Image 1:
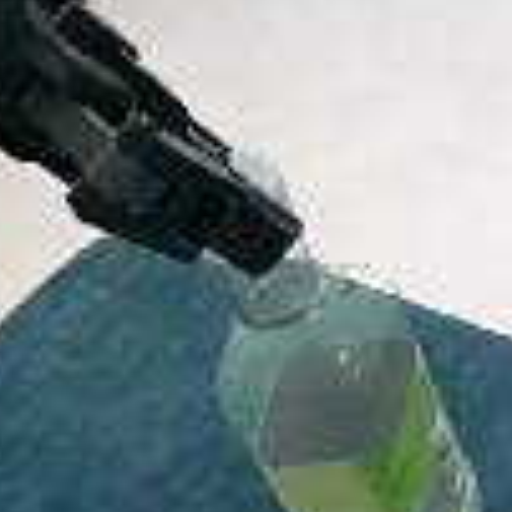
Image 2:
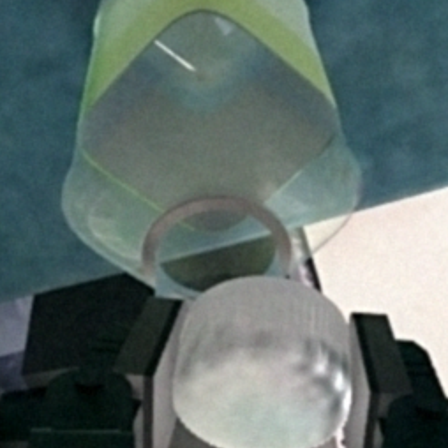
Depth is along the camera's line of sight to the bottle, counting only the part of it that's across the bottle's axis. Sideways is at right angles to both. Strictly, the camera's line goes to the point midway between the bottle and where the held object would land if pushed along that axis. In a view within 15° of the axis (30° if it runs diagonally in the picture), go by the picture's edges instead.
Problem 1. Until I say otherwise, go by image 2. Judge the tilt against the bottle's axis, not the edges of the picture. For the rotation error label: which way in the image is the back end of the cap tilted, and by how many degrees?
Left, 9°
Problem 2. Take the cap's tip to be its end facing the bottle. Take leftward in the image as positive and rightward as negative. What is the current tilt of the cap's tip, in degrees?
-9°
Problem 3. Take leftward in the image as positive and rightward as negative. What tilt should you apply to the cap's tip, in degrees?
9°
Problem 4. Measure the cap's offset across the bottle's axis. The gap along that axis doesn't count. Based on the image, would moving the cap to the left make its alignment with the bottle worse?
No
